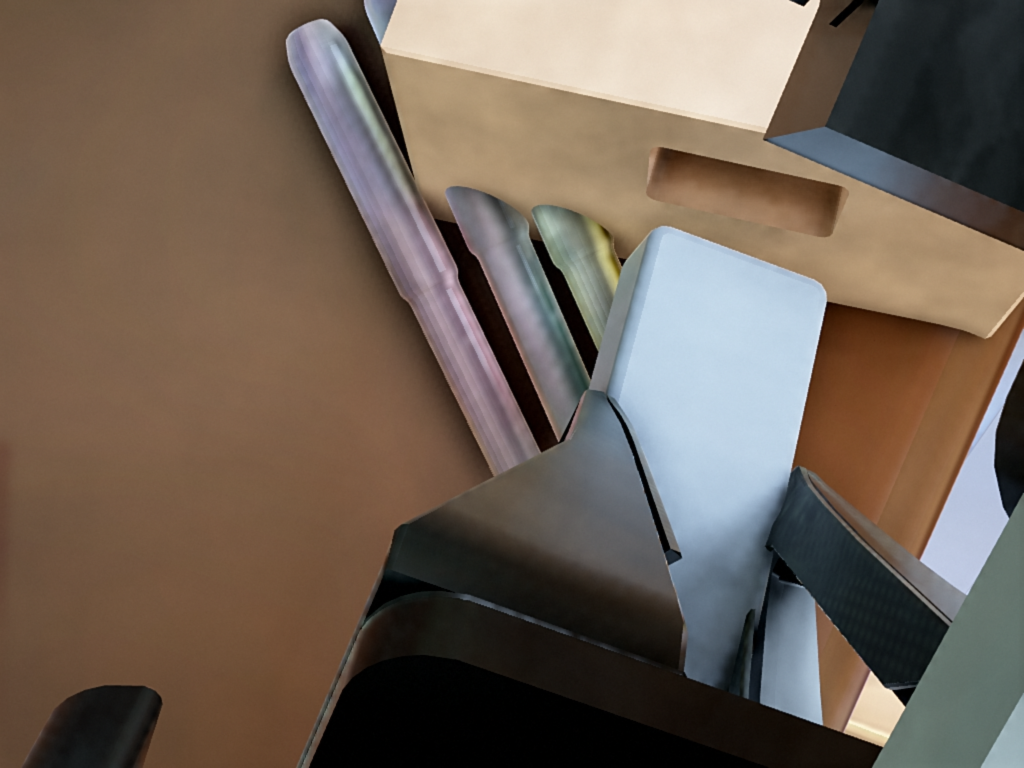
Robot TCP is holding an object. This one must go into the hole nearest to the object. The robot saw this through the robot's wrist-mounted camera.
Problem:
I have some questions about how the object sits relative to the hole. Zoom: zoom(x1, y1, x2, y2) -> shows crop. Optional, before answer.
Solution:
zoom(470, 70, 1000, 600)
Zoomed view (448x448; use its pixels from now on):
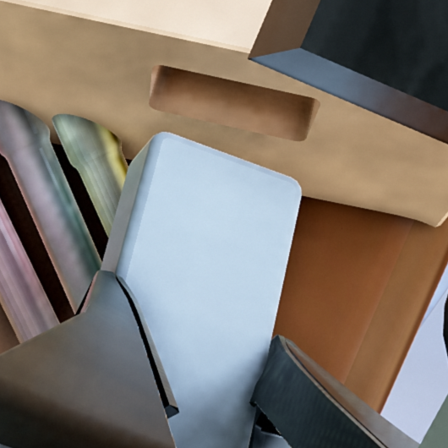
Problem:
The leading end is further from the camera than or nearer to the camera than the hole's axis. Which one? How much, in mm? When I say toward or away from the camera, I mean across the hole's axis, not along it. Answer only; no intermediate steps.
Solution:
4.6 mm further
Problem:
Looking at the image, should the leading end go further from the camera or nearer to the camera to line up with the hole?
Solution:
nearer
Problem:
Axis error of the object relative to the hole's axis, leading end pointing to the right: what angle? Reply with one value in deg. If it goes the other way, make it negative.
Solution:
-0.3
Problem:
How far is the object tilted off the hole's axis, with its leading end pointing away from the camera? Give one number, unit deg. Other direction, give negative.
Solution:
0.3
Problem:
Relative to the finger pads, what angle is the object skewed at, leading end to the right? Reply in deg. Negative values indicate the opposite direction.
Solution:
-1.8
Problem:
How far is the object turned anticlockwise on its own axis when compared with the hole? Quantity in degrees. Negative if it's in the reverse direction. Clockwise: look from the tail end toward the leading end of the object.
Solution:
-16.2
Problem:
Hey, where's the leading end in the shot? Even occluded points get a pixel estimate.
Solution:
(216, 167)
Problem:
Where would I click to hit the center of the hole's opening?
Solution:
(230, 104)
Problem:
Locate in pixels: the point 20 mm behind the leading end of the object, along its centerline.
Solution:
(188, 279)
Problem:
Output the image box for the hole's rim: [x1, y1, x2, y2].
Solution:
[148, 63, 322, 143]
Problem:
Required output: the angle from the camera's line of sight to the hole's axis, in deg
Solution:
60.4
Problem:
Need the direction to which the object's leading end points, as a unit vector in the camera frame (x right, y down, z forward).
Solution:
[0.27, -0.91, 0.32]
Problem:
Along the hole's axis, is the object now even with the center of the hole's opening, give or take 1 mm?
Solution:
no
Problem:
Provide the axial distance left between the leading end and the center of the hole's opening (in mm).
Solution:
9.4
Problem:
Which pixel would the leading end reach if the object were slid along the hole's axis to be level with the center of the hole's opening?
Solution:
(228, 118)
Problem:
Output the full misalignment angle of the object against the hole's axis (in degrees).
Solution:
0.4
